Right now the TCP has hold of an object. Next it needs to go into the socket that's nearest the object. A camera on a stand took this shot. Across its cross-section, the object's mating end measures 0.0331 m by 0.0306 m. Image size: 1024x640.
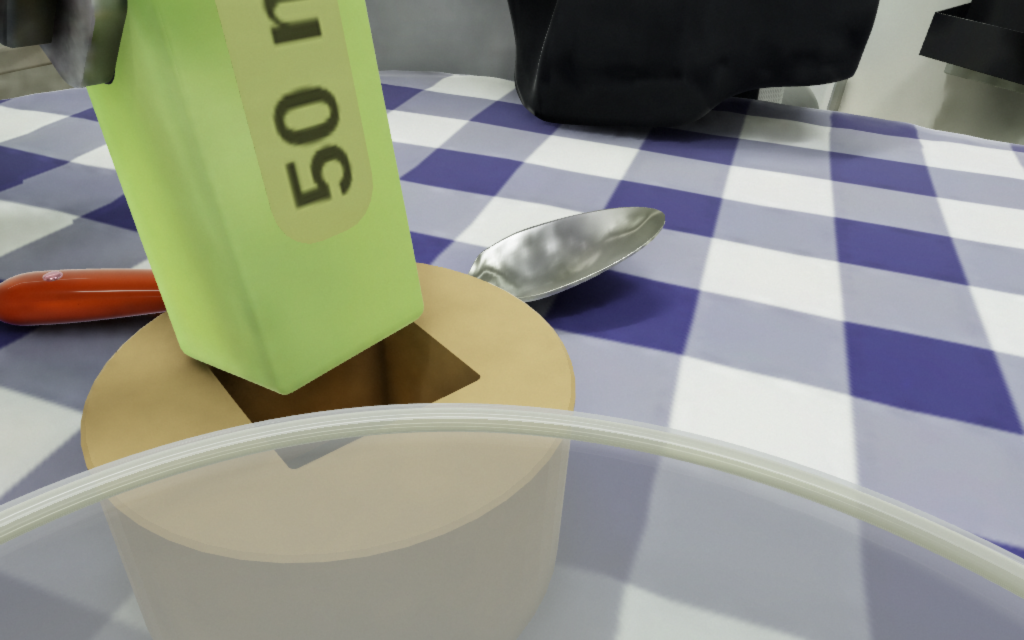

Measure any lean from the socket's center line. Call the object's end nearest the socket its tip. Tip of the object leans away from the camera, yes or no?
No
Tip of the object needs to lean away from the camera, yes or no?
Yes
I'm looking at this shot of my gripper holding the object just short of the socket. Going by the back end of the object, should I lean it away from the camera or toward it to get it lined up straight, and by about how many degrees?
Toward the camera, 9°
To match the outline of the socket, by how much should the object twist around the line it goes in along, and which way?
Clockwise, 11°.
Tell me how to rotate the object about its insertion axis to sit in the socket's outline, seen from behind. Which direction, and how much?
Clockwise, 11 degrees
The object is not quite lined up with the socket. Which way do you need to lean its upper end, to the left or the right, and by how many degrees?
To the right, 7°
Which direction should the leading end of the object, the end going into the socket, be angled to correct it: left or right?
left
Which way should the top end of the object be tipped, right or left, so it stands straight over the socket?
It should be tipped right.
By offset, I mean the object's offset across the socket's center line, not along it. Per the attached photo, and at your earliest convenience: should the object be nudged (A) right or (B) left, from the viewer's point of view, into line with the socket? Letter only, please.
A
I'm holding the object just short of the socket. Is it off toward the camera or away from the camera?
It's off away from the camera.
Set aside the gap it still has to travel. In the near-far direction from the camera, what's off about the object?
It's too far from the camera.
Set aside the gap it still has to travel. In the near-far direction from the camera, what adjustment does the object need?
Move it nearer the camera.
